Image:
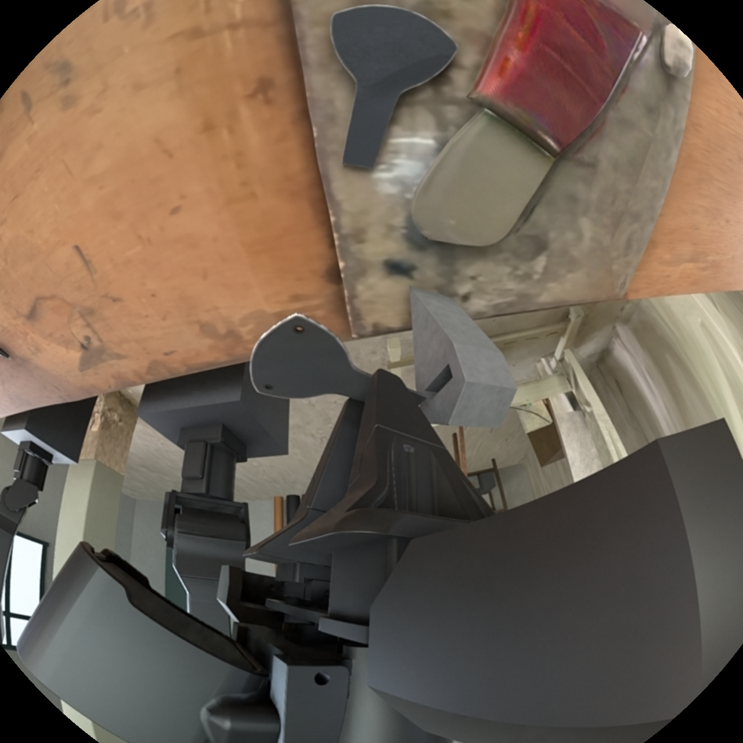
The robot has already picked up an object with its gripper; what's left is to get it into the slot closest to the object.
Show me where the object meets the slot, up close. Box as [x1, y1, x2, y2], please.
[260, 300, 490, 530]
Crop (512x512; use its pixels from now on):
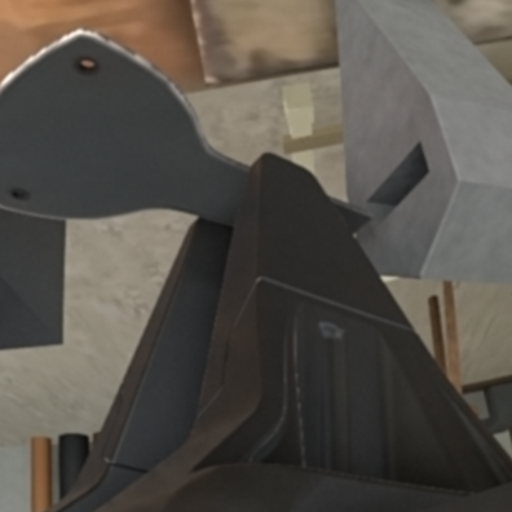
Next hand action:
Tilt the object's rear end 9° down in the image and 4° away from the camera, pivoting on its leading end. Move the object 0.99 cm up in the image and 0.61 cm towards the camera. Then slide it straight in.
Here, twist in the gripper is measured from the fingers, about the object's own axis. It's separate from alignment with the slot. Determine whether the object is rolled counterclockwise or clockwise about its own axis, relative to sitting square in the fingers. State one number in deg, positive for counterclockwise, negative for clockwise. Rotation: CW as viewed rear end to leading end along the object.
0
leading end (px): [352, 233]
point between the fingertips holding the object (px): [250, 201]
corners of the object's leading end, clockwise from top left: [330, 247], [373, 212], [374, 217], [331, 252]
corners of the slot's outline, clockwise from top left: [420, 140], [429, 171], [372, 231], [365, 202]
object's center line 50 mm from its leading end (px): [114, 157]
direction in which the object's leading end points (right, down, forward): [0.87, 0.30, 0.40]
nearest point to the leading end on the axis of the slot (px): [374, 184]
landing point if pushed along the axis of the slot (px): [373, 235]
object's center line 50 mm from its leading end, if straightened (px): [100, 203]
